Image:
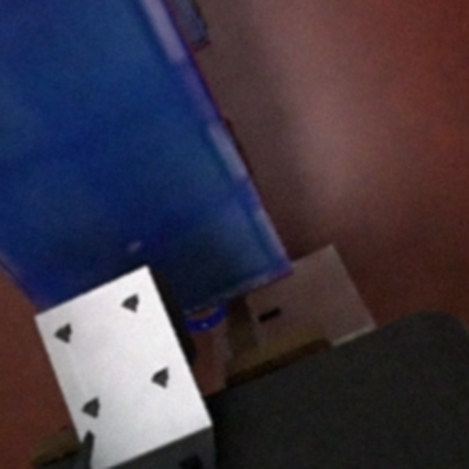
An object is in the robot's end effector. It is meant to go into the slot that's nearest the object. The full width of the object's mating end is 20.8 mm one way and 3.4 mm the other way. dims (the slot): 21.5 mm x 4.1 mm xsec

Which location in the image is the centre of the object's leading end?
[209, 326]

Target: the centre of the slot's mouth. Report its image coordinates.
[253, 322]

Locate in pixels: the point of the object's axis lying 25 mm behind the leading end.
[182, 285]

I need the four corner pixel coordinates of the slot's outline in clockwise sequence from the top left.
[228, 329], [277, 307], [279, 314], [229, 337]

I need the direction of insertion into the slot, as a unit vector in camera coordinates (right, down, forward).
[0.47, 0.82, 0.32]

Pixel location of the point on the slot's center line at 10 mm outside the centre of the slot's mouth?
[242, 304]

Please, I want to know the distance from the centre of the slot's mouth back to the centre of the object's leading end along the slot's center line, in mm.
17 mm

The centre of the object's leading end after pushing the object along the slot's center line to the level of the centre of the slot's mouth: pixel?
[231, 359]

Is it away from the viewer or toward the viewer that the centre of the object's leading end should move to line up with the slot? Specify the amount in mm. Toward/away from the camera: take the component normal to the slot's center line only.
Away, 10 mm

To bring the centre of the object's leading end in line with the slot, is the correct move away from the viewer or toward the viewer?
Away

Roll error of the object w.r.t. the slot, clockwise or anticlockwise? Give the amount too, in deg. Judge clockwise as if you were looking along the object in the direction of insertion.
Anticlockwise, 1°

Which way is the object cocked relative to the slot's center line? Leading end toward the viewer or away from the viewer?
Away

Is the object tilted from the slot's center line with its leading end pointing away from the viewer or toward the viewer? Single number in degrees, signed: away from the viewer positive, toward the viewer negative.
15

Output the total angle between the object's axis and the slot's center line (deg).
15°
